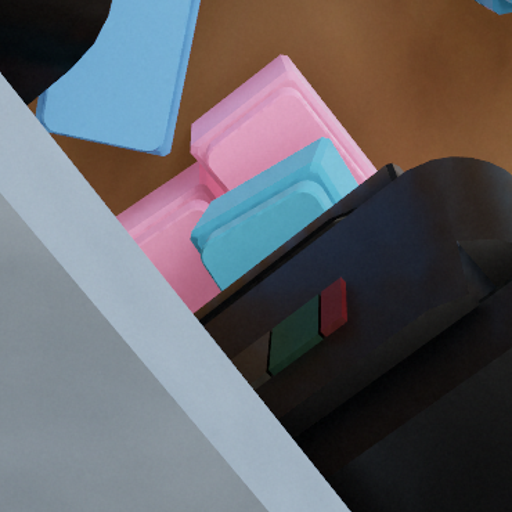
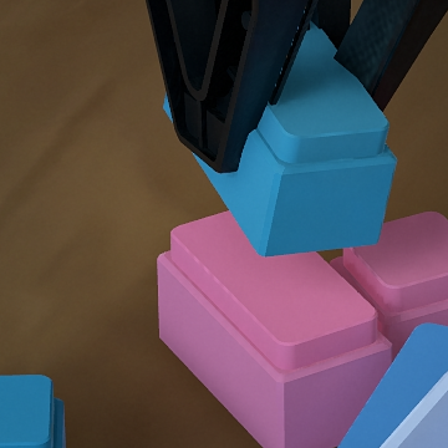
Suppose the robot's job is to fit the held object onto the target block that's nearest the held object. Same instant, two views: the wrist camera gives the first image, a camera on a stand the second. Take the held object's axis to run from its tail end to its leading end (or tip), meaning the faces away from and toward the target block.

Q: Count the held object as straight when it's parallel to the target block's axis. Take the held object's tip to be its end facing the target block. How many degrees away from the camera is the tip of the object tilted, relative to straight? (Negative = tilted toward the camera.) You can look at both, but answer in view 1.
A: 4°
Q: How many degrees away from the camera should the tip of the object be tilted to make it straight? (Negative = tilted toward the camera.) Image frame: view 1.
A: -4°
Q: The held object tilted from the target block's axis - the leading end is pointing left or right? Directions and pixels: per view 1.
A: Right
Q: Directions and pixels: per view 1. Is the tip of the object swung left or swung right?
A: It's swung right.
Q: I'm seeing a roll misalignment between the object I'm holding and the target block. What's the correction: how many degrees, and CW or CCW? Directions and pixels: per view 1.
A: 6° CCW
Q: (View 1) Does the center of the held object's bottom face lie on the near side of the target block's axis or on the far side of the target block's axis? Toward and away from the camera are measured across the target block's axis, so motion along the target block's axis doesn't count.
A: Far side
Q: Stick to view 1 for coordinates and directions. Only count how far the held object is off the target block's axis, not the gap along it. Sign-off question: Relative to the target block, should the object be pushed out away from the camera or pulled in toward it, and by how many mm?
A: In toward the camera, 7 mm
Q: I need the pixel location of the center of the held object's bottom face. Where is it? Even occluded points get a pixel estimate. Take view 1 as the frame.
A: (341, 285)
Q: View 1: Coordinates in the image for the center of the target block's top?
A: (322, 216)
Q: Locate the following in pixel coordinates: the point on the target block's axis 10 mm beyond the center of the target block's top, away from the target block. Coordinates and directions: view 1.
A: (329, 236)
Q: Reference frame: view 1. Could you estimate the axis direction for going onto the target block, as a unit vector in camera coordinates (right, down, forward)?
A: [-0.17, -0.34, 0.92]
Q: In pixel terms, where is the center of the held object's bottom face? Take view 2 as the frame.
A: (268, 174)
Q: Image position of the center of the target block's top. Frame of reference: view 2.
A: (272, 270)
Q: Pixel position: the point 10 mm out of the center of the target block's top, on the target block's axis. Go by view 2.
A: (272, 215)
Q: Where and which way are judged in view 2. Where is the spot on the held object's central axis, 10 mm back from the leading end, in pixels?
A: (280, 120)
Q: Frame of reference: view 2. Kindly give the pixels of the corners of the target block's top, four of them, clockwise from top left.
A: (164, 228), (263, 198), (384, 314), (281, 348)
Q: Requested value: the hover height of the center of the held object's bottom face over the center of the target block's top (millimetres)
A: 13
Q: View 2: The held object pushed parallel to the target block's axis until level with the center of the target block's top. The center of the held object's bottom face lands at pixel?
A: (269, 247)
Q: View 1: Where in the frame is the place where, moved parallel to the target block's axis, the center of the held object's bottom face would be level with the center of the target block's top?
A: (331, 256)
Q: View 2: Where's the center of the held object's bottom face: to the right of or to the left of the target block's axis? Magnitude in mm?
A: 0 mm
